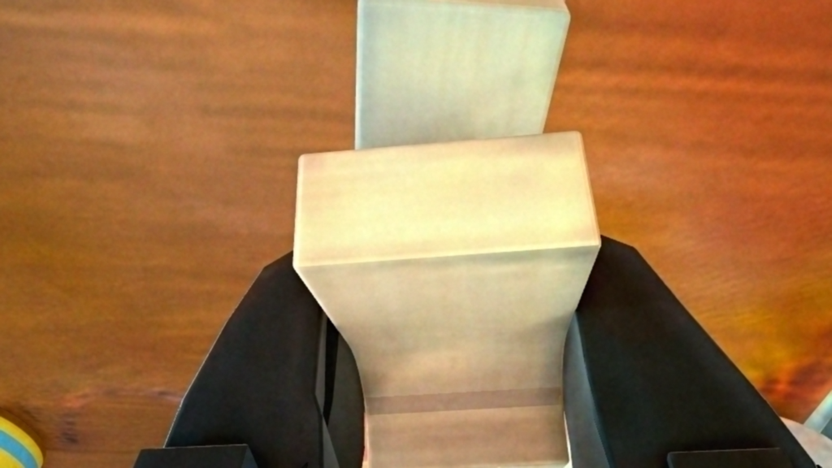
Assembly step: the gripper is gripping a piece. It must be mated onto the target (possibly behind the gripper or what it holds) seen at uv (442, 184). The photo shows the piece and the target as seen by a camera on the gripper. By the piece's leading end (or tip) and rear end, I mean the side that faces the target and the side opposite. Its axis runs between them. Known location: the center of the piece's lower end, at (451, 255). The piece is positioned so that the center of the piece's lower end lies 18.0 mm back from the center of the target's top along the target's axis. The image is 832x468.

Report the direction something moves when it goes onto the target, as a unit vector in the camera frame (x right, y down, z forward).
[0.01, -0.66, 0.76]
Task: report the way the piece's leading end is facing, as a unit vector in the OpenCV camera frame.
[-0.03, -0.90, 0.44]
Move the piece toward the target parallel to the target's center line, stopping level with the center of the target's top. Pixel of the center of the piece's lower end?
(447, 182)
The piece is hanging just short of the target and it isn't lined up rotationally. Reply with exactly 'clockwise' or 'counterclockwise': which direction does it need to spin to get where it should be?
clockwise
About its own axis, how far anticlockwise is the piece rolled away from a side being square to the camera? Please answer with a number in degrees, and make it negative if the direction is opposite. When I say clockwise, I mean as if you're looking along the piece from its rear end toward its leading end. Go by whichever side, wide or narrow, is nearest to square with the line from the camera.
+1.3
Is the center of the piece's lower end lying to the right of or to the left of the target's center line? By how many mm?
Right, 1 mm
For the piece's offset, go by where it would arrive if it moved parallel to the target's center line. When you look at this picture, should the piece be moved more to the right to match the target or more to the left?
left
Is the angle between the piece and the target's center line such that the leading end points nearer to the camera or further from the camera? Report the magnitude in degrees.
Nearer, 23.1 degrees
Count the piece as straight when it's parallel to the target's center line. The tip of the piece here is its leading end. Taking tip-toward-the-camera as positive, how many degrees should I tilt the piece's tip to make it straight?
-23.1 degrees
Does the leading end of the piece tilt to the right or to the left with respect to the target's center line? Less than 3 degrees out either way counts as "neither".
neither
